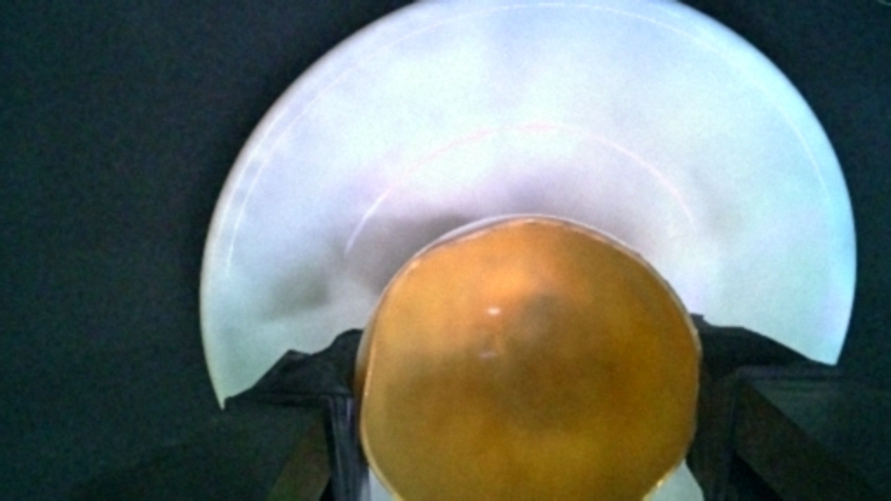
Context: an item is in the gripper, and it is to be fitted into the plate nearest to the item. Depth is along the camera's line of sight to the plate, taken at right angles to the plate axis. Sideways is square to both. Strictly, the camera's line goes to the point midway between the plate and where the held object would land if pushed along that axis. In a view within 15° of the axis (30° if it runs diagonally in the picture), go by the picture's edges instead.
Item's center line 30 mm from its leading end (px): [533, 396]
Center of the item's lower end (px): [493, 329]
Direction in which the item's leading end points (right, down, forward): [-0.12, -0.20, 0.97]
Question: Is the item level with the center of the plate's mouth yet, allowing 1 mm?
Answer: Yes
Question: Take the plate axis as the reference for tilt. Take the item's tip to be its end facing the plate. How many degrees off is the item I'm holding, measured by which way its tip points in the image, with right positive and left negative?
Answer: -4°
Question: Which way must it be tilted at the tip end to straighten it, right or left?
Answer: right
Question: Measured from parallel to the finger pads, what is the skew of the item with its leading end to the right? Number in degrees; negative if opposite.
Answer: -9
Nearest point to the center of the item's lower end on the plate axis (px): [534, 319]
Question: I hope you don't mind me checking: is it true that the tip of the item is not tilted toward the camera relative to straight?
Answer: Yes
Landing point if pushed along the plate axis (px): [493, 328]
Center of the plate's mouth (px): [534, 318]
